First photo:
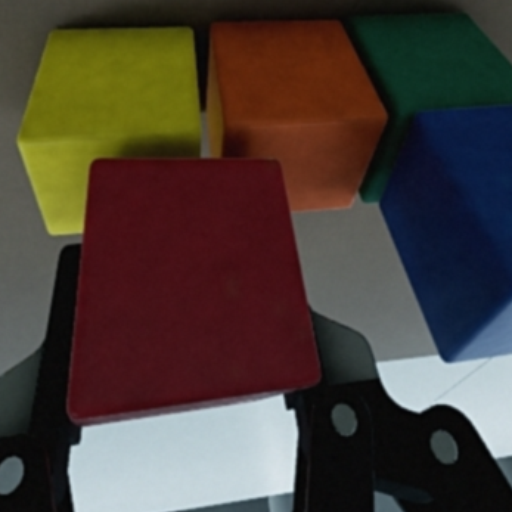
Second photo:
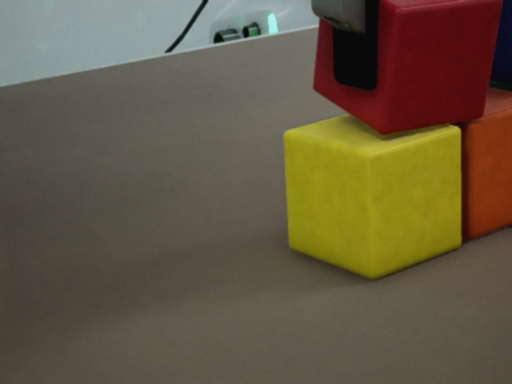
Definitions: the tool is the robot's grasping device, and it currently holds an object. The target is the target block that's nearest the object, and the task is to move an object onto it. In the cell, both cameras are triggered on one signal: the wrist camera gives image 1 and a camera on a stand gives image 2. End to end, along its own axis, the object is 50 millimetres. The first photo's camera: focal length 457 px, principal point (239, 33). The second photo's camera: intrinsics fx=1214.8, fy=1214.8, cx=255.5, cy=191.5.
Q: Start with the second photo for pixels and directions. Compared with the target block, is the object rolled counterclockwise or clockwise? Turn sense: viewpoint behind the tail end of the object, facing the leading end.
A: Clockwise
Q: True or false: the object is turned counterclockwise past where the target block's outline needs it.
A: False
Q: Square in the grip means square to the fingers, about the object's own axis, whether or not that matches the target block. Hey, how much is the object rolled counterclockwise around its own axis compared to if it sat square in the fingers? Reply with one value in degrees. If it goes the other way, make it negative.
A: -10
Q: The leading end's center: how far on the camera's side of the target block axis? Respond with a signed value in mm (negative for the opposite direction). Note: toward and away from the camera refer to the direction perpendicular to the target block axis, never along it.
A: -15.0
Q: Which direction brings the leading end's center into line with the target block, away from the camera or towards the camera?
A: Towards
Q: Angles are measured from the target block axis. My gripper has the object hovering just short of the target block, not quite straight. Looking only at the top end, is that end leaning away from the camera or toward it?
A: Toward the camera.
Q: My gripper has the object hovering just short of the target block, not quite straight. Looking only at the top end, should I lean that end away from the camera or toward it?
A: Away from the camera.
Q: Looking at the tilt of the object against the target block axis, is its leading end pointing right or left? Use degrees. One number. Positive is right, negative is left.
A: -8
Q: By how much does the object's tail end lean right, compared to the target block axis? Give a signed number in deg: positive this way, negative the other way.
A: +8
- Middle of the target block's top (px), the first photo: (118, 189)
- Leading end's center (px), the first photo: (177, 193)
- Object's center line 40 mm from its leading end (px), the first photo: (182, 356)
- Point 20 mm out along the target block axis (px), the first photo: (113, 254)
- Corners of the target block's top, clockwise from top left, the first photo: (14, 141), (201, 132), (198, 225), (47, 238)
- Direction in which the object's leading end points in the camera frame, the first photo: [-0.12, -0.76, 0.64]
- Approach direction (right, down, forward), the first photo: [-0.13, -0.62, 0.78]
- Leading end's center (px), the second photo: (396, 104)
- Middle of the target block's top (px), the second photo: (371, 128)
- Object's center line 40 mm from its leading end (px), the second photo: (409, 7)
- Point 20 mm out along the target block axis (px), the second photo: (369, 77)
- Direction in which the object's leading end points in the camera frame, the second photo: [-0.07, 0.89, 0.44]
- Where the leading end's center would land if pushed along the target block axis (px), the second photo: (396, 117)
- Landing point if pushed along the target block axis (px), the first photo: (176, 178)
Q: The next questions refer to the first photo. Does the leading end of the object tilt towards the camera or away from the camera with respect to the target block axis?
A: Towards
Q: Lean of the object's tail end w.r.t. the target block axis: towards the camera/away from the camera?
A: Away
